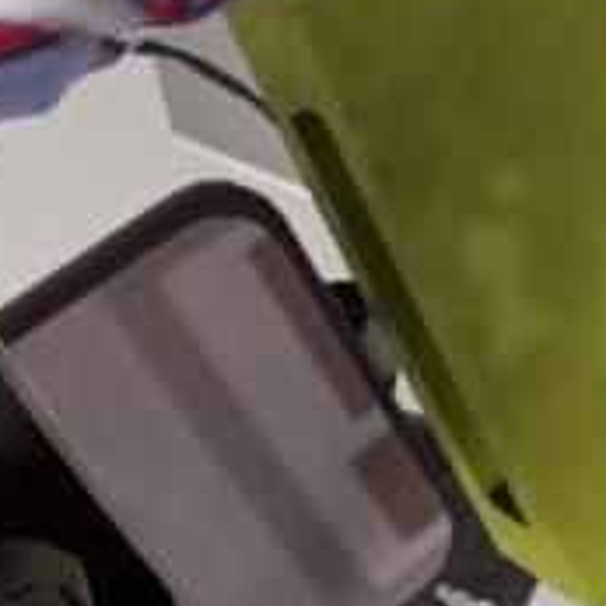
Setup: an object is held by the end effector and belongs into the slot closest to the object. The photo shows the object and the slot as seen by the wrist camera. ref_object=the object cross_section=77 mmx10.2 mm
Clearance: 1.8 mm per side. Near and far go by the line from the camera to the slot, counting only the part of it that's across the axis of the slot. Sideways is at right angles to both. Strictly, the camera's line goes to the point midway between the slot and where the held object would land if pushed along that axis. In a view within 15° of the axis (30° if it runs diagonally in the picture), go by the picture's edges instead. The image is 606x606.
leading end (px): (369, 366)
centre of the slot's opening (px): (414, 336)
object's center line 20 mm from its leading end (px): (264, 444)
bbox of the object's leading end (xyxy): [249, 179, 479, 527]
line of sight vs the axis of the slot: 74°
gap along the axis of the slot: 9 mm
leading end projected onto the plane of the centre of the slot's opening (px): (413, 334)

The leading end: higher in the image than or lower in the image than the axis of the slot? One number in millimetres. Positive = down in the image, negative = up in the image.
0

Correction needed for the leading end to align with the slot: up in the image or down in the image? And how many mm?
0 mm

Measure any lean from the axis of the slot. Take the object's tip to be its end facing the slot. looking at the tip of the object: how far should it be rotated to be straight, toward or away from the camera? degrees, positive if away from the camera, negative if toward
+2°

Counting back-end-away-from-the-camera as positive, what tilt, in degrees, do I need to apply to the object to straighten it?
-2 degrees

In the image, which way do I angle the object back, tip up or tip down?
Tip down

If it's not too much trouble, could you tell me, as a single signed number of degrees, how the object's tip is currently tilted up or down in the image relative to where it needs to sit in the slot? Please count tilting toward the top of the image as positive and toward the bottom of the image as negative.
+2°
